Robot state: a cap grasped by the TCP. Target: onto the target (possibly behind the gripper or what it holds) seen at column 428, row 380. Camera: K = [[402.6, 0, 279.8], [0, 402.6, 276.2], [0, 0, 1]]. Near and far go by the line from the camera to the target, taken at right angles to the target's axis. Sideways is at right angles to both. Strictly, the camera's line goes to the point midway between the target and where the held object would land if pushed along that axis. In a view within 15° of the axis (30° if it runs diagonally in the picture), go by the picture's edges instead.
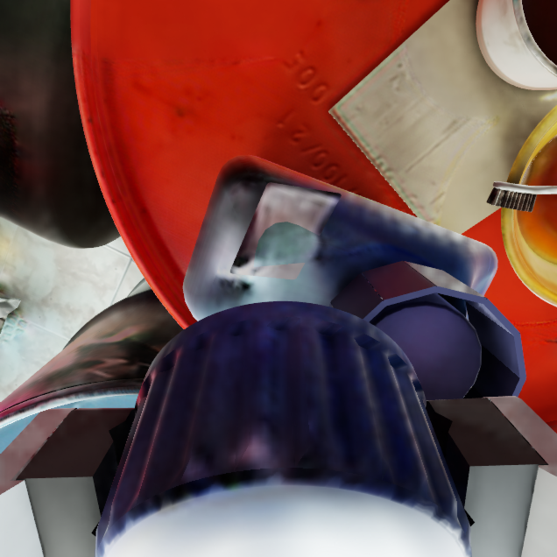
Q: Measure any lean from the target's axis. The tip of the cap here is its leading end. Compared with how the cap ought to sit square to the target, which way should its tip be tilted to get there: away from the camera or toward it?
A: Away from the camera

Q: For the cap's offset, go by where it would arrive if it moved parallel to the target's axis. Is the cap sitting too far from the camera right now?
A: No

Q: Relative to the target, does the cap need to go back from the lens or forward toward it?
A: Back from the lens, 14 mm.

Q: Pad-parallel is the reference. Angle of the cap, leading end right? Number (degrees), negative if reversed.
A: 0
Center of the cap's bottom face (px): (281, 416)
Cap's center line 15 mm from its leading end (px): (282, 499)
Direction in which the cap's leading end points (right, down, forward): [-0.01, -0.50, 0.87]

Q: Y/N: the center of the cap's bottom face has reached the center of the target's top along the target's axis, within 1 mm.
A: No
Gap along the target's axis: 16 mm
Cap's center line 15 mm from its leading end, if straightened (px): (281, 480)
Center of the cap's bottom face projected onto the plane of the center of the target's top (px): (280, 370)
